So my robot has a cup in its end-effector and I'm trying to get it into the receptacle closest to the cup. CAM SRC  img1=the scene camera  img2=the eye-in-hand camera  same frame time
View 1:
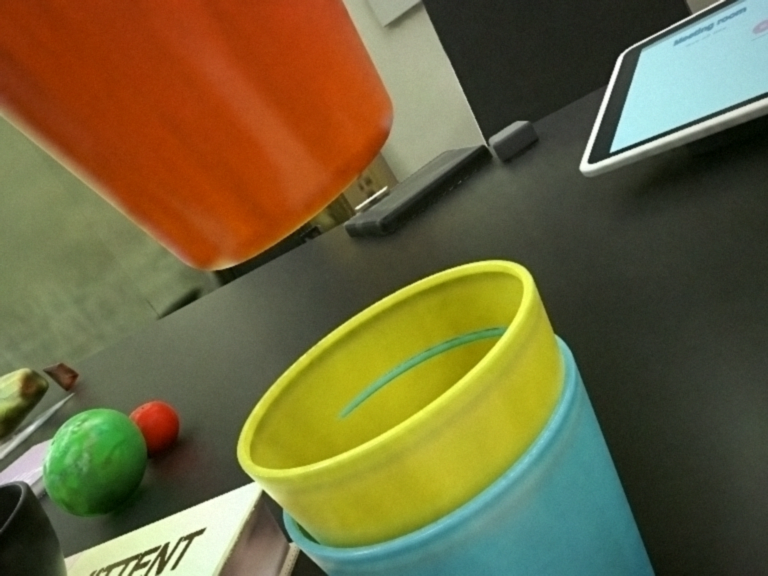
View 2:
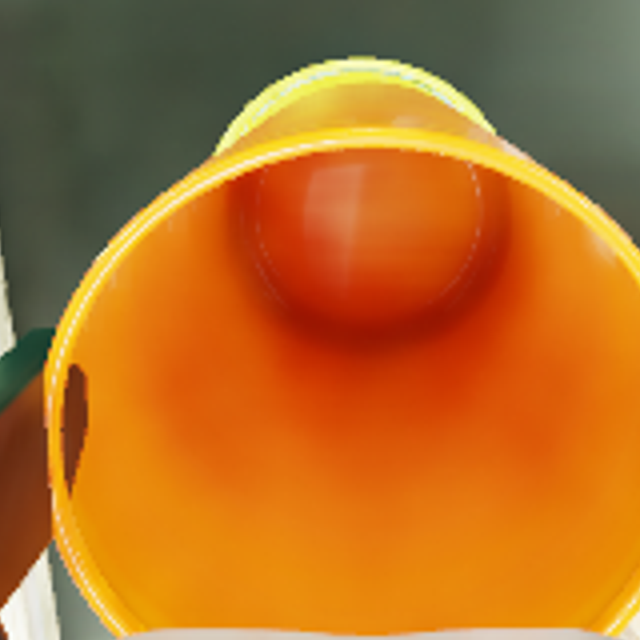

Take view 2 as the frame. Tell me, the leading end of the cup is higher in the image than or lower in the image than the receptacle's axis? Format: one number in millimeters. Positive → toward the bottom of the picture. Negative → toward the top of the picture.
-7.3

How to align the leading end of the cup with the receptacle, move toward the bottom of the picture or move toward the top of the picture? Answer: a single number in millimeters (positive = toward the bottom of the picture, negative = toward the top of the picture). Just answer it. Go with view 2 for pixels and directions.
7.3

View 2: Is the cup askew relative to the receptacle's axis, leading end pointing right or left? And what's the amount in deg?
1° right

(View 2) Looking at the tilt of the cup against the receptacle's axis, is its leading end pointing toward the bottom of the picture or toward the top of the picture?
up

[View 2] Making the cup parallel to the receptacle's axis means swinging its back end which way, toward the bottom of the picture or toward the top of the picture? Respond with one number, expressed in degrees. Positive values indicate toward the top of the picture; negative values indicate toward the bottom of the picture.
10
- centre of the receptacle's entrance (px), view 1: (378, 352)
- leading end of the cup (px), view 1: (300, 196)
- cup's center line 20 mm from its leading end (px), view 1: (241, 123)
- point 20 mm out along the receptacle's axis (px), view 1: (331, 282)
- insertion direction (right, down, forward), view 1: [0.52, 0.82, 0.25]
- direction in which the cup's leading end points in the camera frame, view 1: [0.57, 0.72, 0.39]
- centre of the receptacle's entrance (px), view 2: (360, 218)
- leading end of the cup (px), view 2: (367, 214)
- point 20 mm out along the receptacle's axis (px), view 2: (362, 233)
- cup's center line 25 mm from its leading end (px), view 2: (368, 261)
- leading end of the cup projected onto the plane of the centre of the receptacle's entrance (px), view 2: (364, 188)
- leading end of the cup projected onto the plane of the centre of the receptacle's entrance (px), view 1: (390, 335)

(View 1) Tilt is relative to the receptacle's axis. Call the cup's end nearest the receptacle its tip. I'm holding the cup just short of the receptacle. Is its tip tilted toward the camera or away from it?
Away from the camera.

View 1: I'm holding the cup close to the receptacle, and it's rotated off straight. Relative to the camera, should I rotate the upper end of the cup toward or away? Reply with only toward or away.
away
